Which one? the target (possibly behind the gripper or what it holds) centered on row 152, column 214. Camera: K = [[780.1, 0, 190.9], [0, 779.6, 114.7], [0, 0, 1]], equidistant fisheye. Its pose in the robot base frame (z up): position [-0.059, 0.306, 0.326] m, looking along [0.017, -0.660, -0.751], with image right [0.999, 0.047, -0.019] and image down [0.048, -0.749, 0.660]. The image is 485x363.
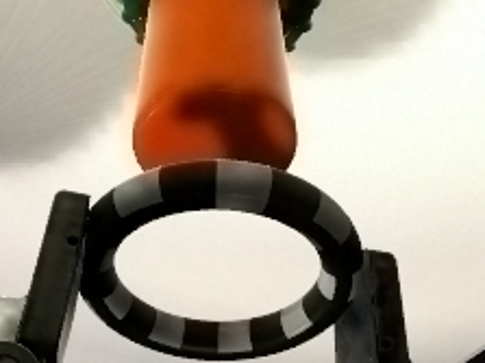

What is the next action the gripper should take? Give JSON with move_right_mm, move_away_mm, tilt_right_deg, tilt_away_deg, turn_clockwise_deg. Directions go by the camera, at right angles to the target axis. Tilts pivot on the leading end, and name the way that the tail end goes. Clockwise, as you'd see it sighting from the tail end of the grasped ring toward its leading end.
{"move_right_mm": -0.6, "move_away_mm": 1.9, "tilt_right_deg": 1, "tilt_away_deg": 1, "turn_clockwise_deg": 0}
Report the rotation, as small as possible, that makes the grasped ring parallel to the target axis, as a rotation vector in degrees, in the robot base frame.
[1, 1, 0]
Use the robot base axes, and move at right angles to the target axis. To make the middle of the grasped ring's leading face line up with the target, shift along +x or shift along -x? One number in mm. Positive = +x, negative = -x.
-0.5
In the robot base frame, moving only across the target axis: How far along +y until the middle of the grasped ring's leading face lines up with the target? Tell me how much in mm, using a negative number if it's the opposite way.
-1.9
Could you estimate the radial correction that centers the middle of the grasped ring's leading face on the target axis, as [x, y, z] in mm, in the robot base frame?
[-0.5, -1.9, 0.0]
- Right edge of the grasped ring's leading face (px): [353, 254]
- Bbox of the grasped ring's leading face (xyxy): [81, 154, 354, 330]
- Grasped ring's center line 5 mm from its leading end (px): [217, 272]
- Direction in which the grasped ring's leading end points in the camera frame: [0.04, -0.64, 0.76]
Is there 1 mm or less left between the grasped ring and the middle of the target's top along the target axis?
No
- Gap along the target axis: 32.8 mm
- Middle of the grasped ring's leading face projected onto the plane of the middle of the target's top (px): [217, 146]
